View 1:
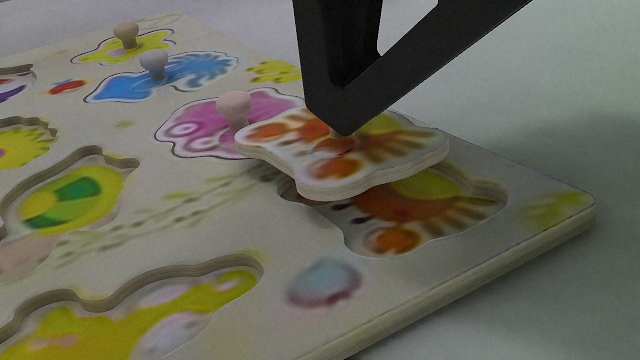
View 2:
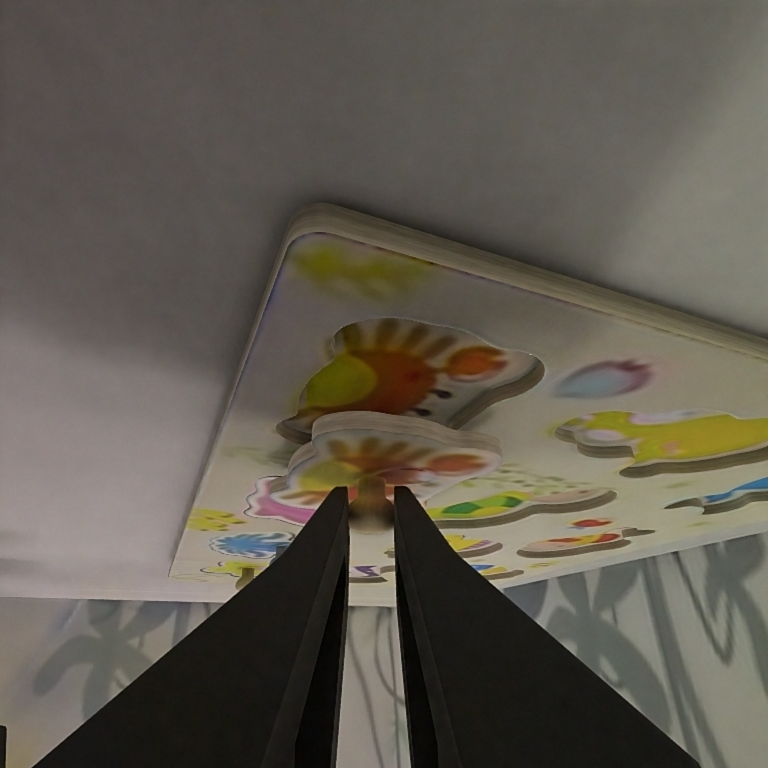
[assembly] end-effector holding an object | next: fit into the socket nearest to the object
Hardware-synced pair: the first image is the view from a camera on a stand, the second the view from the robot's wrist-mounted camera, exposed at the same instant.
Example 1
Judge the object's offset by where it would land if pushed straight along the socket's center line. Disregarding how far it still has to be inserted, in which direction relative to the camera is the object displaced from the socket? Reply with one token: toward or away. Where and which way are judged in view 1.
away

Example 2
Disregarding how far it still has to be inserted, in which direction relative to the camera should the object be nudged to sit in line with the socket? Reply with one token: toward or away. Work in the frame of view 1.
toward

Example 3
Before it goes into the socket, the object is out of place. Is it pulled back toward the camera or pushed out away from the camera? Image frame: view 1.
Pushed out

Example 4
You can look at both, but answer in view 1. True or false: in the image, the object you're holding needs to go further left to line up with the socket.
False

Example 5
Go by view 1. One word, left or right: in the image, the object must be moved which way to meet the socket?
right

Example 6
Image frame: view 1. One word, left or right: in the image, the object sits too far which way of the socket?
left
